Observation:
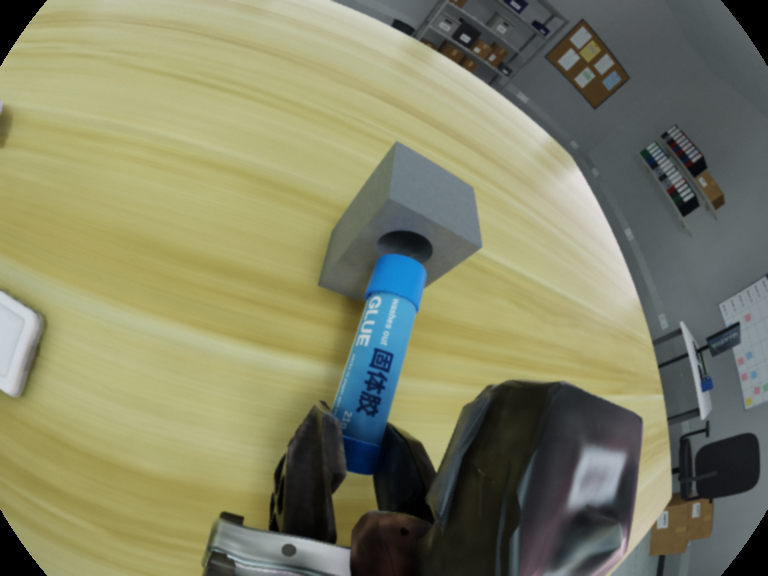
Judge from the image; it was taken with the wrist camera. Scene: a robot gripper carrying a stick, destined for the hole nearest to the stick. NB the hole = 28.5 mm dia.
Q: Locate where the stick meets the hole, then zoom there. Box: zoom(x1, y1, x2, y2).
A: zoom(270, 180, 590, 500)
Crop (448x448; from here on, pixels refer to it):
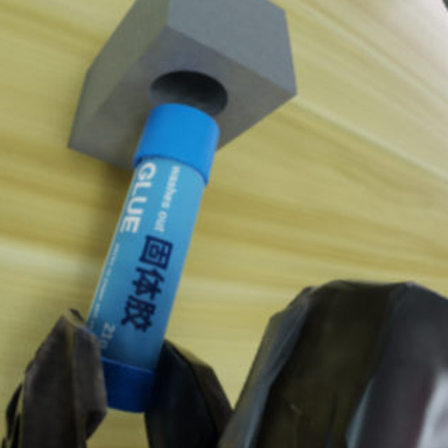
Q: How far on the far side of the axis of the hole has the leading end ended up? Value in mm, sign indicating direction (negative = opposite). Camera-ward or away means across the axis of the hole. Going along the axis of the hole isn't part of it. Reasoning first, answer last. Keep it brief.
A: Leading end at x=184, y=124, hole at x=187, y=97
Gap along the axis ≈ 5.7 mm
Pushed straight in, it lands at x=185, y=112
Its miss has a component of 14.6 px farther from the camera
Scale that way ≈ 1.71 px/mm
Offset = 14.6 / 1.71 = 8.5 mm
Final answer: 8.5
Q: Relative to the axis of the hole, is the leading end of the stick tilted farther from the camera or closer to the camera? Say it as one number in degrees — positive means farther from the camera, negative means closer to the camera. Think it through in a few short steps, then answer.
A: If it were straight, the stick would be seen about 54° from end-on
It's seen about 59° from end-on
Its back end leans 59 - 54 = 5° farther from the camera, so its leading end points closer to the camera
Final answer: -5
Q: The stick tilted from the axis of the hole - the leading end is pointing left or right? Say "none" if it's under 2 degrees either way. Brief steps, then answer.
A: Leading end at x=184, y=124
50 mm back along its center line: x=145, y=255
If it were straight, that would be at x=172, y=257
The difference has a component of 27.6 px left
At about 3.21 px/mm, that's 27.6 / 3.21 = 8.6 mm
Its back end leans asin(8.6 / 50) = 10° that way, so its leading end points right
Final answer: right
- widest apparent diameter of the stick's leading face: 73 px
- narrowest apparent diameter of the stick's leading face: 37 px
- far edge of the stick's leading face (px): x=183, y=142
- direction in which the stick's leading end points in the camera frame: [0.27, -0.85, 0.45]
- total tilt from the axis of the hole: 11 degrees
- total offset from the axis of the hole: 8.6 mm
